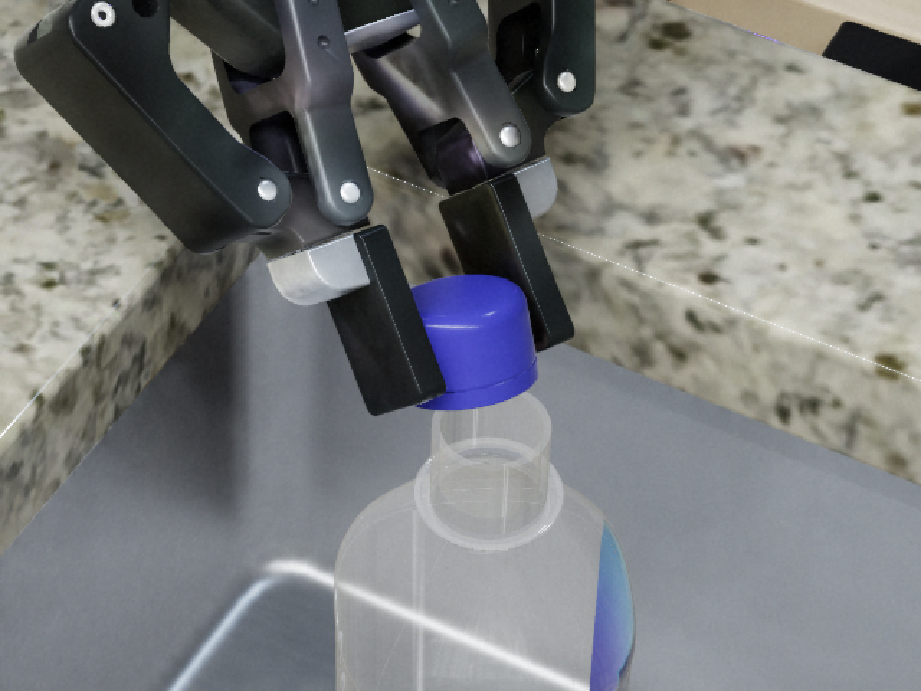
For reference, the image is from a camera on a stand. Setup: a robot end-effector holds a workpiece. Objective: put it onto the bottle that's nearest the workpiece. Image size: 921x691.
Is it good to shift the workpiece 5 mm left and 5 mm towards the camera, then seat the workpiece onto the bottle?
Not yet. That move goes the wrong way. Swing the workpiece's top 9 degrees right and 24 degrees towards the camera, pivoting on its bottom. Move the workpiece 5 mm right and 5 mm towards the camera. Then guide it straight on.
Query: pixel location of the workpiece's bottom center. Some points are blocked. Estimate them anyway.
(468, 383)
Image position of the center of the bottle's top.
(491, 426)
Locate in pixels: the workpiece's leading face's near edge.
(461, 410)
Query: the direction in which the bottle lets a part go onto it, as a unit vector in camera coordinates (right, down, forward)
[-0.02, 0.70, 0.71]
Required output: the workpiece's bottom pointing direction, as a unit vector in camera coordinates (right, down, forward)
[0.13, 0.92, 0.36]
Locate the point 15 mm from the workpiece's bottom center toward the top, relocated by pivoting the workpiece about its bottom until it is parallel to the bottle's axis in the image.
(469, 332)
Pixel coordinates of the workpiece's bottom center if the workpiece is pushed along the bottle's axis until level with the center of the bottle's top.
(467, 408)
